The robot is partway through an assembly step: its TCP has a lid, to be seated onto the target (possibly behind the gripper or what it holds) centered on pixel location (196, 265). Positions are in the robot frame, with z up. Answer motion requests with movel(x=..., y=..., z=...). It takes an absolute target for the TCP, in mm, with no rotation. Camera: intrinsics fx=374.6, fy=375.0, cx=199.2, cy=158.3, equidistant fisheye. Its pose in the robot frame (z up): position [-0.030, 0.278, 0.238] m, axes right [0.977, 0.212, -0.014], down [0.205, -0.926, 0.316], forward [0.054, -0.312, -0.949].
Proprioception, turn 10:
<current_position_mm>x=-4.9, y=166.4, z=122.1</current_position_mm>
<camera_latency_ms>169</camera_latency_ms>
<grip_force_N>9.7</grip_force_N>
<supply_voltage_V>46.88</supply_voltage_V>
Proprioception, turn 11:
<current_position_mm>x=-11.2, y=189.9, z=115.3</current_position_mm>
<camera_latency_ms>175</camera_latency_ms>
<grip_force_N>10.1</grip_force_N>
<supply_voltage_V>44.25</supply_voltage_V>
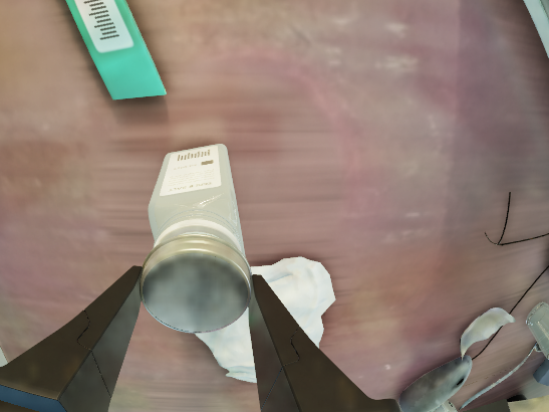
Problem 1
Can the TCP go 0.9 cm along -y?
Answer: movel(x=-11.2, y=180.9, z=115.3)
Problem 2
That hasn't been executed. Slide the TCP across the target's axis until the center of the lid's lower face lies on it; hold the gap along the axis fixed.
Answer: movel(x=-11.3, y=189.9, z=115.3)
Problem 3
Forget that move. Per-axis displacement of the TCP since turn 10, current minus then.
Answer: x=-6.3, y=23.5, z=-6.8
